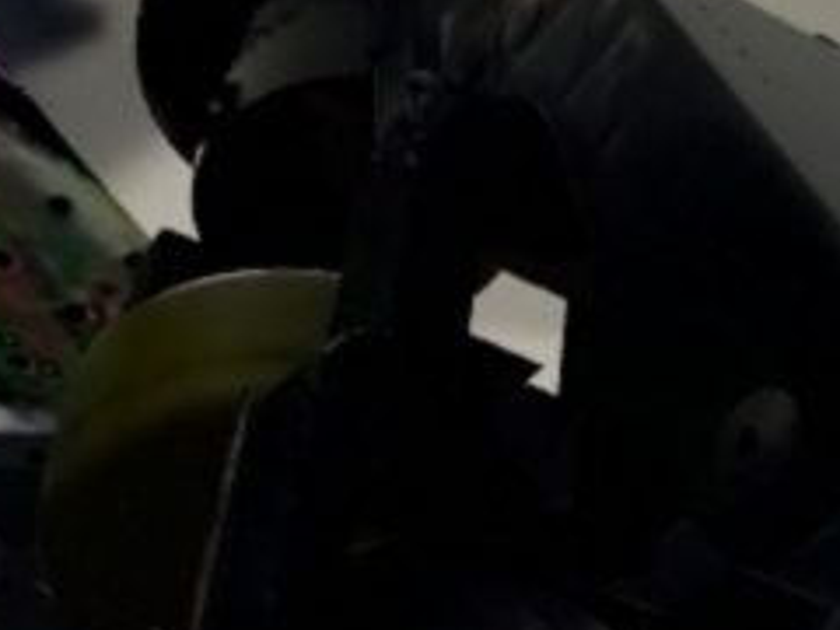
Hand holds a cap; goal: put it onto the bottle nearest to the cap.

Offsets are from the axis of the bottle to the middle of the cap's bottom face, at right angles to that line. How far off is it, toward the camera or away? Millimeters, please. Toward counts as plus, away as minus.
-4.8 mm

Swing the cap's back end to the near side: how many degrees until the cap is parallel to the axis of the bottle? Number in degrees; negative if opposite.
0

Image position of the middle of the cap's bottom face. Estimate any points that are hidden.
(290, 438)

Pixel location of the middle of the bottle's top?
(356, 209)

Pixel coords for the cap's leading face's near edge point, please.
(297, 268)

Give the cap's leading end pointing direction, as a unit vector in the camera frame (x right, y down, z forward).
[0.04, -0.54, 0.84]

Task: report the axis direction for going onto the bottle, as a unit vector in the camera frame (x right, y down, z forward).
[0.06, -0.54, 0.84]

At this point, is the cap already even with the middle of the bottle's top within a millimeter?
No

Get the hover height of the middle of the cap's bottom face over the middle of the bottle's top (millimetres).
24.8 mm

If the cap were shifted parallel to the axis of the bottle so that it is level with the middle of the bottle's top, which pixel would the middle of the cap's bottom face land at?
(304, 243)
